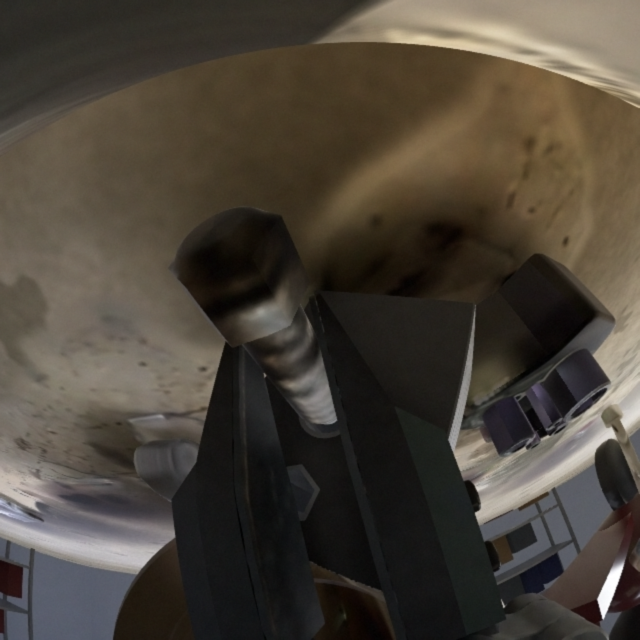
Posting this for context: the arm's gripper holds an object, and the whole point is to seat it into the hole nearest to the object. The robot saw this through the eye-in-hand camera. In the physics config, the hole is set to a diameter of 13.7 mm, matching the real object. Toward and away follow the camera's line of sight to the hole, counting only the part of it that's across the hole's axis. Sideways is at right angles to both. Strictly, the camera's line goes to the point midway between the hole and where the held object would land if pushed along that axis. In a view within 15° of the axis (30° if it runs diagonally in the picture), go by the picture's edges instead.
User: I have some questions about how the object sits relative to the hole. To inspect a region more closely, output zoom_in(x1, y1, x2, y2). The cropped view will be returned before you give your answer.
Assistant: zoom_in(220, 250, 450, 480)
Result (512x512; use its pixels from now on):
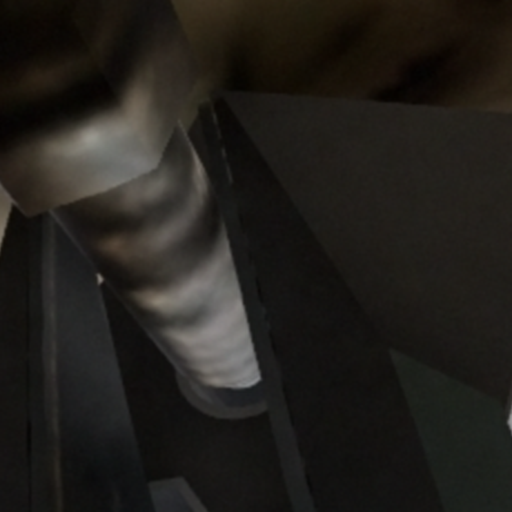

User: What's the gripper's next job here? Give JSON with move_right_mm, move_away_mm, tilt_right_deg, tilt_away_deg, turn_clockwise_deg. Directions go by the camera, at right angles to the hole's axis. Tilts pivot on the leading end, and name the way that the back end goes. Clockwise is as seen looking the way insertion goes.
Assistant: {"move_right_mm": 0.5, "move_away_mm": 2.7, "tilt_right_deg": -1, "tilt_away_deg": 0, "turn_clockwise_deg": 0}

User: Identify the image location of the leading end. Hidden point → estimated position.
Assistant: (244, 366)

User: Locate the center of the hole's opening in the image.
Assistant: (240, 353)

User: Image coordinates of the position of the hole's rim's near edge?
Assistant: (271, 395)

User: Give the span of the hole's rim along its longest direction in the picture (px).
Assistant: 118 px

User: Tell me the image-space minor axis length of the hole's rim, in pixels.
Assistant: 99 px

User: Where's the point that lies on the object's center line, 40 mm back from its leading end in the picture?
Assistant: (83, 116)

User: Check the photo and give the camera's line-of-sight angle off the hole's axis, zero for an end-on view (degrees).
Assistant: 32°

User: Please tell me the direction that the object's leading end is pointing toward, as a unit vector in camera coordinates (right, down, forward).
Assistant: [0.31, 0.66, 0.69]

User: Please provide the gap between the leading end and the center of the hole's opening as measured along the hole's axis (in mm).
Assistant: 1.6 mm

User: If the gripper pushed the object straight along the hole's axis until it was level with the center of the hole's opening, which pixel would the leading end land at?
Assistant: (248, 372)

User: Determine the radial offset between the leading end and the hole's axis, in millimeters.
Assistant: 2.8 mm
